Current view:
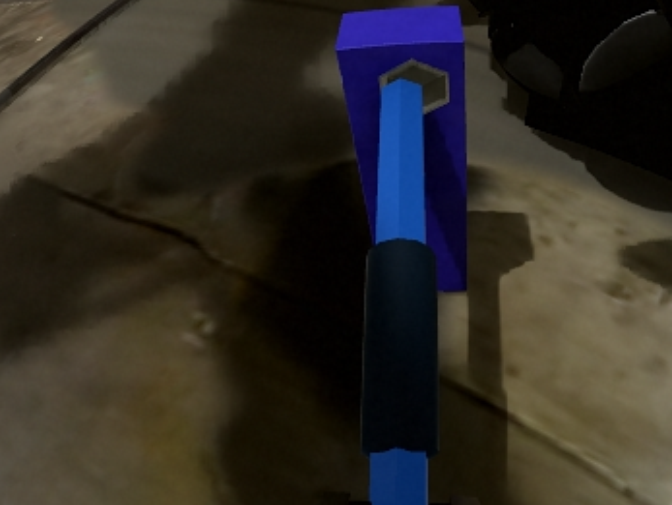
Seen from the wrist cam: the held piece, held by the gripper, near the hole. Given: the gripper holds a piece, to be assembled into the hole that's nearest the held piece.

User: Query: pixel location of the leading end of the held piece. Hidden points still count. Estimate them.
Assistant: (402, 94)
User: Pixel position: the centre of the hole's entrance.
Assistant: (414, 89)
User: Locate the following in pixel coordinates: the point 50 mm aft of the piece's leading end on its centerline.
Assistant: (400, 282)
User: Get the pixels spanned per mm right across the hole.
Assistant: 4.8
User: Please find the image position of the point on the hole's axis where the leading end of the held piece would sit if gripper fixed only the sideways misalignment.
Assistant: (414, 92)
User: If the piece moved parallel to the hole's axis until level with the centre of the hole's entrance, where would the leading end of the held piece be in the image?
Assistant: (402, 91)
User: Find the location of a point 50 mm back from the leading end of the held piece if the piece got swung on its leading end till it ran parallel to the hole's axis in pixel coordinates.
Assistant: (398, 254)
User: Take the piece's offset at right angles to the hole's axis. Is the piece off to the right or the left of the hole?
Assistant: It's off to the left.
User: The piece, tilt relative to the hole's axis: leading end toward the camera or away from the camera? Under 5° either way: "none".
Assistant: Toward
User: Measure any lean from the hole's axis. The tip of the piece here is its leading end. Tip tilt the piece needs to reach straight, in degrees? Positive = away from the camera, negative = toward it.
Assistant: +9°
